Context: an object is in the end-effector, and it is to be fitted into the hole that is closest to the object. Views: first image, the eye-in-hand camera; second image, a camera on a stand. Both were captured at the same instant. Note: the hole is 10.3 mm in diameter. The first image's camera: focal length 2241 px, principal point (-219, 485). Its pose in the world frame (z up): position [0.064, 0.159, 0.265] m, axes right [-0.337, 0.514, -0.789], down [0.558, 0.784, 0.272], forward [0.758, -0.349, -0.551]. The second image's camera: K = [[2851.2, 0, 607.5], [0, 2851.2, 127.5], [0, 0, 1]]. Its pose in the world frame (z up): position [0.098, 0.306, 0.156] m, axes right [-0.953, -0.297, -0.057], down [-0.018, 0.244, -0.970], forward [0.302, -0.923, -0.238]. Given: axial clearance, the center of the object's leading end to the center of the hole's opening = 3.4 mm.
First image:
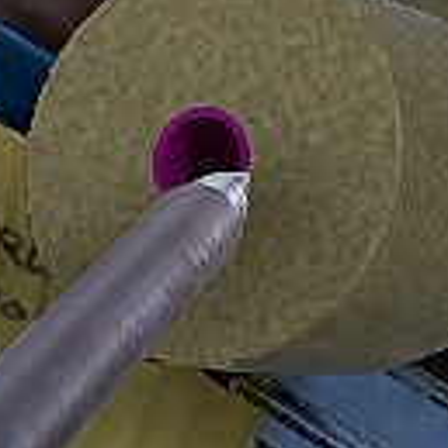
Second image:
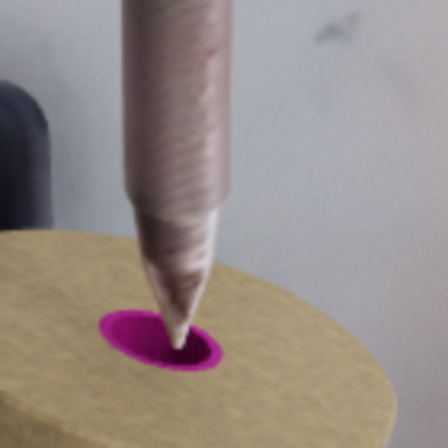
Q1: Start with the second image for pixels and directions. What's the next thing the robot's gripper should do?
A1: Tilt the object's back end 12.1° to the right and 21.4° away from the viewer, pivoting on its leading end. Shift the object 2 mm to the left and 8 mm away from the viewer. Then slide it straight in.
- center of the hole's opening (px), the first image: (200, 160)
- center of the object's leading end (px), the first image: (244, 175)
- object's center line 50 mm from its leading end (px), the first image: (115, 313)
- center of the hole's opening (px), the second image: (161, 340)
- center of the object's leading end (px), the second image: (177, 345)
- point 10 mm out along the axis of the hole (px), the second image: (188, 251)
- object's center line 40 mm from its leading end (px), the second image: (177, 19)
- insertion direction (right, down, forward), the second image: [-0.31, 0.90, 0.30]
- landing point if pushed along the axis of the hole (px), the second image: (167, 376)
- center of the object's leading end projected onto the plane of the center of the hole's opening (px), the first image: (258, 178)

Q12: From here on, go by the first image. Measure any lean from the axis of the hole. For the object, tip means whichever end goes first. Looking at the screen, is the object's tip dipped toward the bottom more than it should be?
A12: No
